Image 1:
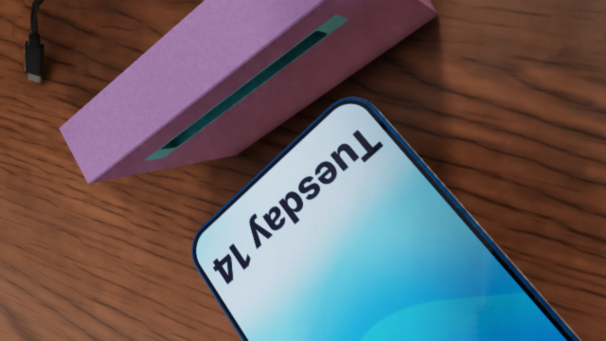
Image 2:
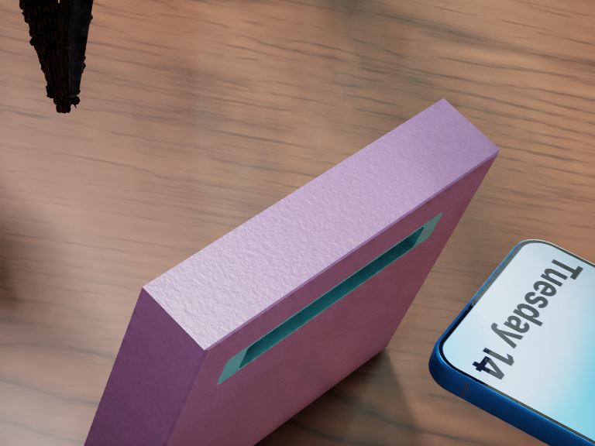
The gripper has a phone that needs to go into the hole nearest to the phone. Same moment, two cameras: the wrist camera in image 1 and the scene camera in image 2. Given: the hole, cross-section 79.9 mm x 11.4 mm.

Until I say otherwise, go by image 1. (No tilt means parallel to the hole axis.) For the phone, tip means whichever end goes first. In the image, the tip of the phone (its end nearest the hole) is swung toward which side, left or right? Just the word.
left
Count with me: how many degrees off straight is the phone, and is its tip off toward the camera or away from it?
15 degrees, away from the camera.
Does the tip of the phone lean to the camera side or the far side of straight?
It leans to the far side, by 15°.
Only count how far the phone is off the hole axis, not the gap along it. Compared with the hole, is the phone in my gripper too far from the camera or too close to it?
It's too close to the camera.
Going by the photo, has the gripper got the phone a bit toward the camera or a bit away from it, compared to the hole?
A bit toward the camera, 31.5 mm.
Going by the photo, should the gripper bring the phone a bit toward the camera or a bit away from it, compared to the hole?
A bit away from the camera, 31.5 mm.
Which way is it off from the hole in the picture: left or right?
Left
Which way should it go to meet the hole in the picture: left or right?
Right
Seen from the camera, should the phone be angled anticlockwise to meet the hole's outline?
Yes
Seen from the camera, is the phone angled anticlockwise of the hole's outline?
No
